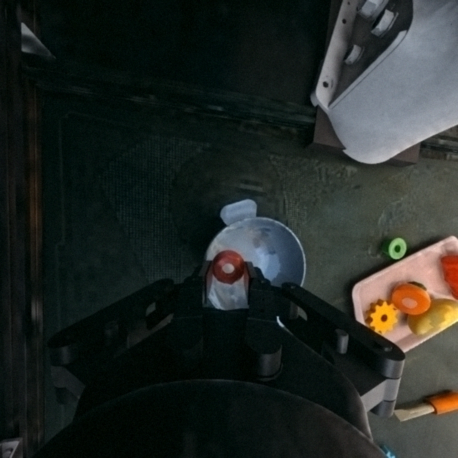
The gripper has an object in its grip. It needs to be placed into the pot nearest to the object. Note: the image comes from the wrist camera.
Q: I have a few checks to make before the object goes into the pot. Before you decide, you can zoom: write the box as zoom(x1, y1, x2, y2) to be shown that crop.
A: zoom(80, 170, 340, 430)
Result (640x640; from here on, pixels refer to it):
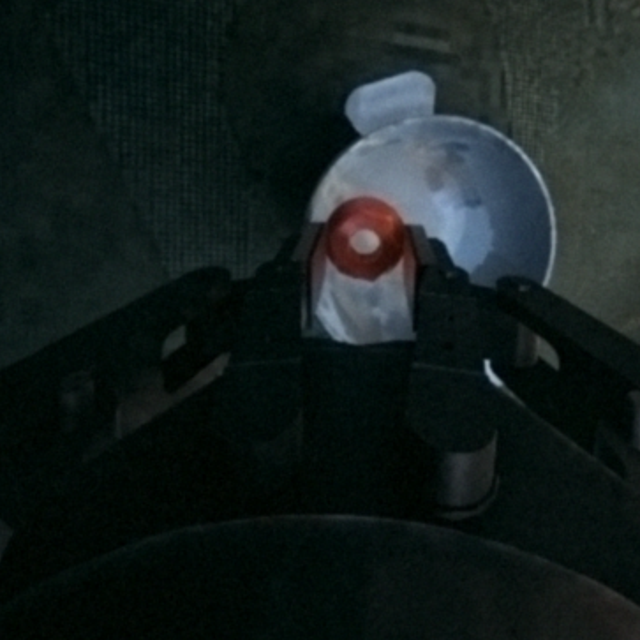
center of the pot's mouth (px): [435, 247]
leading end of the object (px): [365, 237]
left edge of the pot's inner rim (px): [306, 255]
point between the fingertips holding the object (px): [364, 253]
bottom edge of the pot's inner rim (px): [434, 370]
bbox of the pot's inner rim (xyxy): [306, 119, 551, 371]
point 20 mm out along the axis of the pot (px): [452, 264]
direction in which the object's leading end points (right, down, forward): [0.01, -0.03, 1.00]
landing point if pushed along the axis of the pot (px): [361, 231]
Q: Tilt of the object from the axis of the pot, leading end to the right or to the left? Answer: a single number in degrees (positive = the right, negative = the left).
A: +10
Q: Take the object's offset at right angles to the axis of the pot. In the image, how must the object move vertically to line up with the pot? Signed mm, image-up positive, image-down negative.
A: -8.7 mm
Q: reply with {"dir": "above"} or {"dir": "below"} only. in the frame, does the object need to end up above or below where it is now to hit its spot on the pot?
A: {"dir": "below"}
